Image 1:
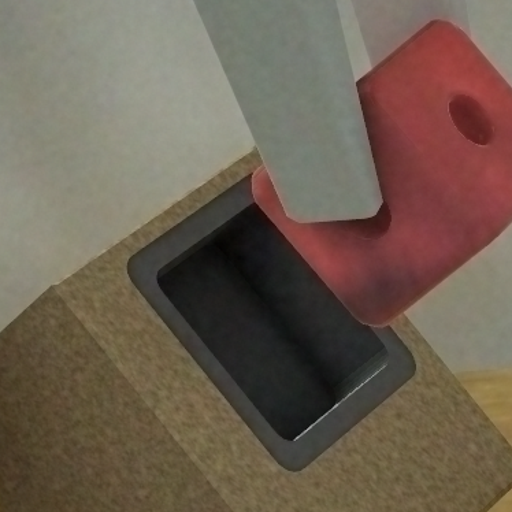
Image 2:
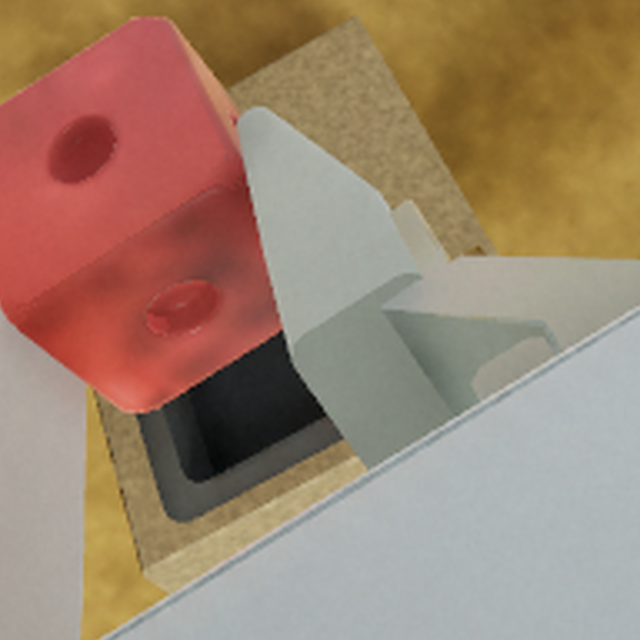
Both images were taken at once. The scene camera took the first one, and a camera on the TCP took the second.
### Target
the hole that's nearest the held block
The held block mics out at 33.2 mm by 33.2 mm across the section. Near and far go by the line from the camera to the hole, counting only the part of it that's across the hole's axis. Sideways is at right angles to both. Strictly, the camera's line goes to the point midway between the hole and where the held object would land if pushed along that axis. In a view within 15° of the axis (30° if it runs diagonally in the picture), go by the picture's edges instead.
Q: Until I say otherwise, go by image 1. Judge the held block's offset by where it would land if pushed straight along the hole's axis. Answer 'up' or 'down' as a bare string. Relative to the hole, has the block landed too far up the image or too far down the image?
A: up

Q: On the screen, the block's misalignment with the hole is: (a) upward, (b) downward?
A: (a) upward

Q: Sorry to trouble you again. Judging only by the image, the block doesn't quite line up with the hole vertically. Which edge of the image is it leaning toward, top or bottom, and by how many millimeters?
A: Top, 4.3 mm

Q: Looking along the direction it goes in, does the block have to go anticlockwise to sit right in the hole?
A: No

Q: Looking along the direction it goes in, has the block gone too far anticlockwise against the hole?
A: Yes

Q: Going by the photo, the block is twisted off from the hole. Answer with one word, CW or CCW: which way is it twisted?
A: CCW

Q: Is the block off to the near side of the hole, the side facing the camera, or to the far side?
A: near

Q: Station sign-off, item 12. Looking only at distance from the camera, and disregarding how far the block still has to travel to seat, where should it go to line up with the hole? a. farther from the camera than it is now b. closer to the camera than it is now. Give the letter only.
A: a
